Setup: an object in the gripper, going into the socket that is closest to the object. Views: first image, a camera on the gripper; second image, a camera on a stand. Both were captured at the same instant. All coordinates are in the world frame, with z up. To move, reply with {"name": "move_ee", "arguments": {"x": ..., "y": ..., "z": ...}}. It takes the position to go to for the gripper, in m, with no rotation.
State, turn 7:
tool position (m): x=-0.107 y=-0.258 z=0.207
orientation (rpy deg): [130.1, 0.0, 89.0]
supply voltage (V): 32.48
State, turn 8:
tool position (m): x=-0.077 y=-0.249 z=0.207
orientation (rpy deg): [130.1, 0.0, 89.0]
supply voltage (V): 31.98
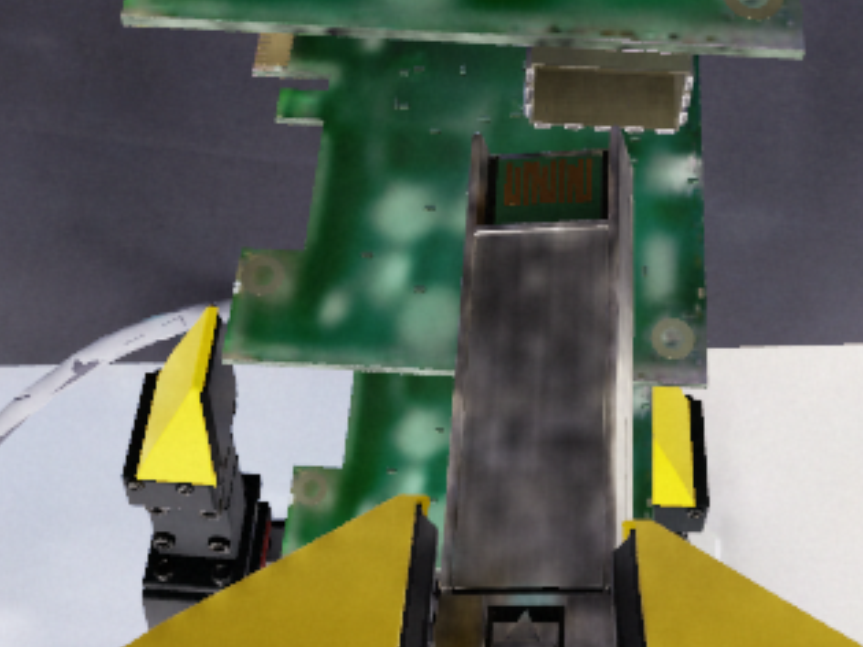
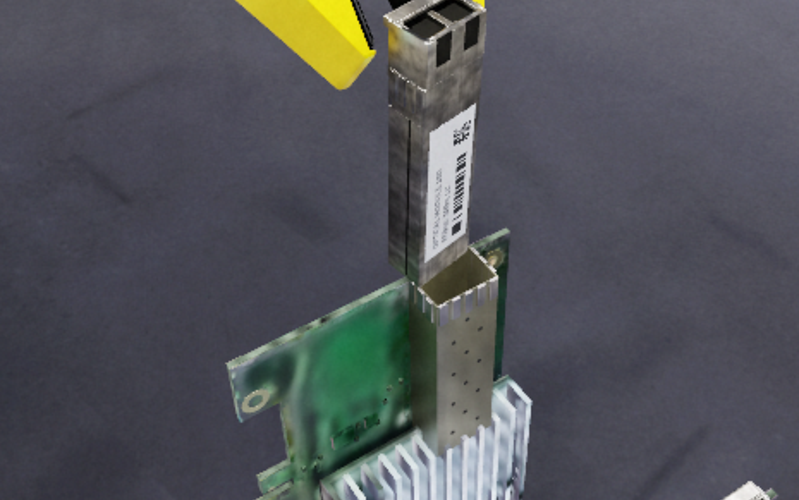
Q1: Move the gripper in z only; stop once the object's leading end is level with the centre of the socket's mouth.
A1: {"name": "move_ee", "arguments": {"x": -0.077, "y": -0.249, "z": 0.201}}
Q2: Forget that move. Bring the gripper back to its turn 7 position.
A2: {"name": "move_ee", "arguments": {"x": -0.107, "y": -0.258, "z": 0.207}}
